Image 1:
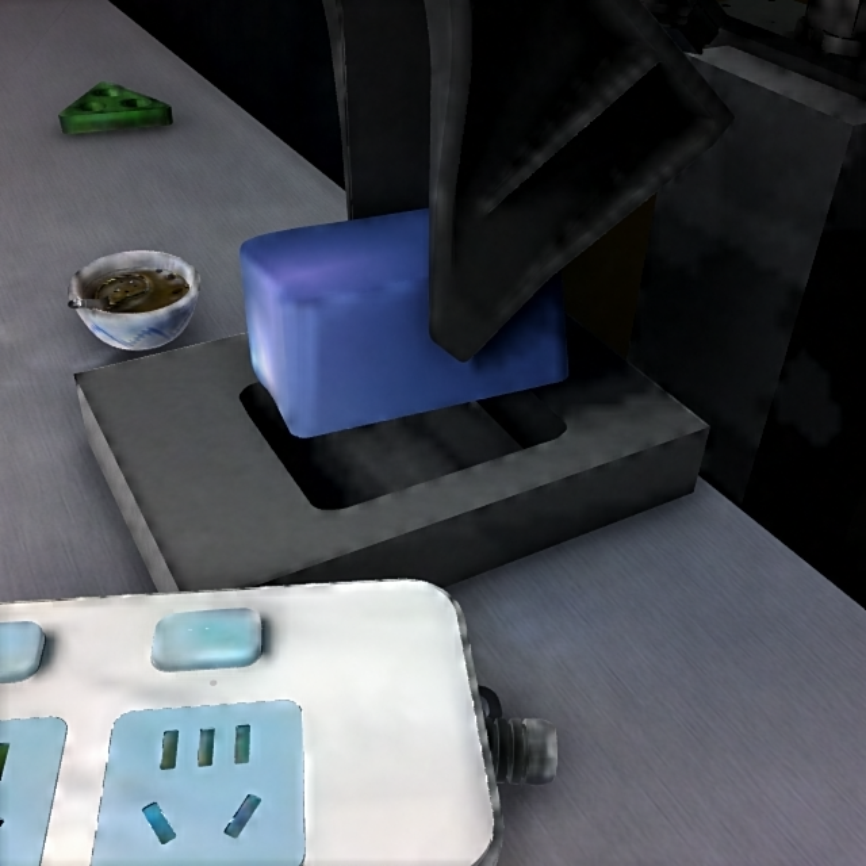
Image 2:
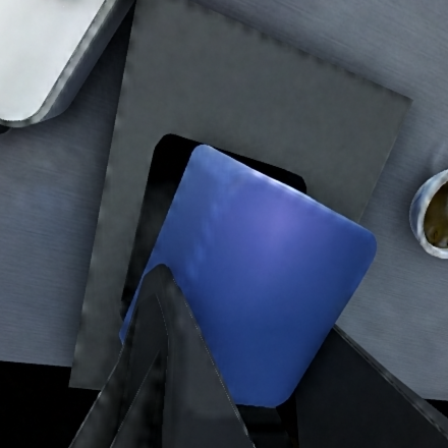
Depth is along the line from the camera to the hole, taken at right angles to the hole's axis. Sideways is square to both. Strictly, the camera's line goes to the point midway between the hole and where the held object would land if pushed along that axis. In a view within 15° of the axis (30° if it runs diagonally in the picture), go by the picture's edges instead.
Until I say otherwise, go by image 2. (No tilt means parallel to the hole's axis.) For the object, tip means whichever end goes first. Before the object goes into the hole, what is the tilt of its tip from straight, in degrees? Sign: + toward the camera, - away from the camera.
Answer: +7.5°
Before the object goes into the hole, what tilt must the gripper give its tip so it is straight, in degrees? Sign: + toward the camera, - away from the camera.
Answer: -7.5°
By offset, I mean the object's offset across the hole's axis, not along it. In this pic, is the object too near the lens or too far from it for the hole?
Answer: Too far
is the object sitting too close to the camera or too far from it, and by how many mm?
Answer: too far from the camera, 3.2 mm
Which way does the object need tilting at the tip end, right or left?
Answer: Right
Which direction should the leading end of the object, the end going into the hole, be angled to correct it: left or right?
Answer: right
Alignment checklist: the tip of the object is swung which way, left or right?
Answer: left
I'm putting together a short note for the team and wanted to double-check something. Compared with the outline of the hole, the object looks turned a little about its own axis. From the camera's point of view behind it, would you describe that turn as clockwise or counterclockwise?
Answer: Clockwise
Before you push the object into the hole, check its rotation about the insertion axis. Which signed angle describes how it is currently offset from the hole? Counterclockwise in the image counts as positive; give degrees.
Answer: -8.6°
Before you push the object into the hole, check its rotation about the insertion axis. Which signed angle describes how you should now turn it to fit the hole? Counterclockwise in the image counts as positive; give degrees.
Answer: +8.6°
